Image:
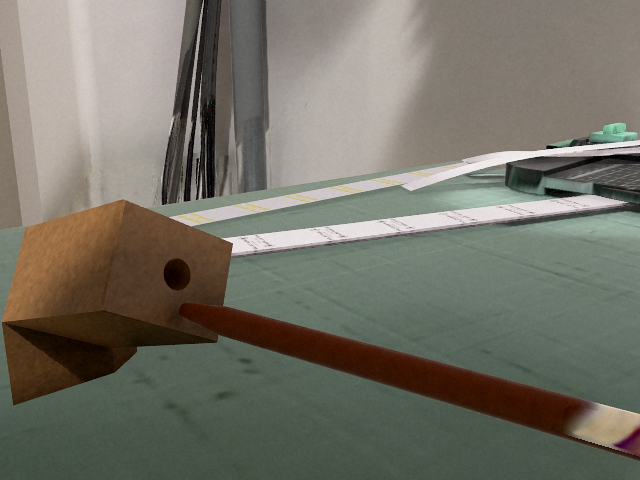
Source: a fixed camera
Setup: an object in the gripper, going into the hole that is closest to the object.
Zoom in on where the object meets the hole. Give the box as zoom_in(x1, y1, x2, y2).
zoom_in(120, 250, 280, 410)
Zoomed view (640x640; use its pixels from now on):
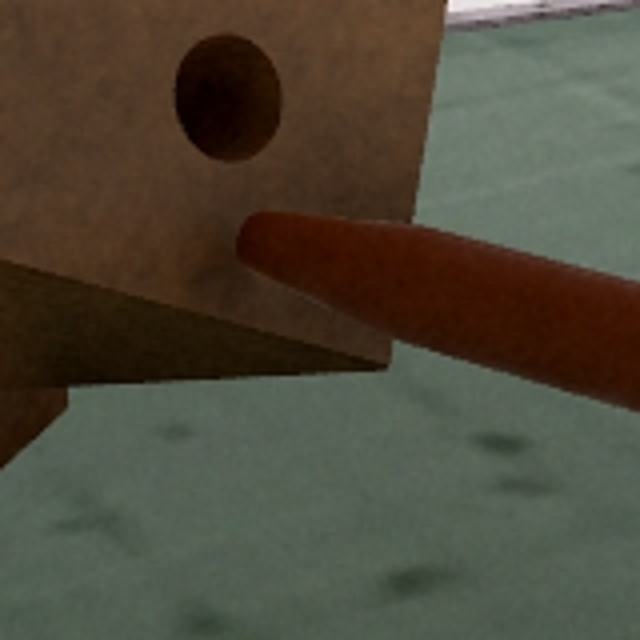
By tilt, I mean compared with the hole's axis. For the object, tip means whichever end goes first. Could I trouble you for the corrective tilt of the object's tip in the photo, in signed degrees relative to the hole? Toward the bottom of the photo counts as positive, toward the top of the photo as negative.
+15°
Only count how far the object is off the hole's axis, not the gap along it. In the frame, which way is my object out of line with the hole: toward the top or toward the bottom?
bottom
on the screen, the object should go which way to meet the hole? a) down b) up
b
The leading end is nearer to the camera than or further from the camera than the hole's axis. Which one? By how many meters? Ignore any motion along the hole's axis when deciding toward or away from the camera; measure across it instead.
0.0008 m nearer
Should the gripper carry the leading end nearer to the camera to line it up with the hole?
No
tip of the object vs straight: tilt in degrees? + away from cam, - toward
-6°
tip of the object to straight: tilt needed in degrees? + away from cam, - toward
+6°
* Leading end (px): [258, 240]
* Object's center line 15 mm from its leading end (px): [451, 293]
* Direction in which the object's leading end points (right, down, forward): [-0.81, -0.14, 0.57]
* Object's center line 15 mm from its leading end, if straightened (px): [428, 223]
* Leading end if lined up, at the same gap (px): [253, 93]
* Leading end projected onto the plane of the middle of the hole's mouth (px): [234, 242]
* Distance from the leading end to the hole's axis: 0.0085 m
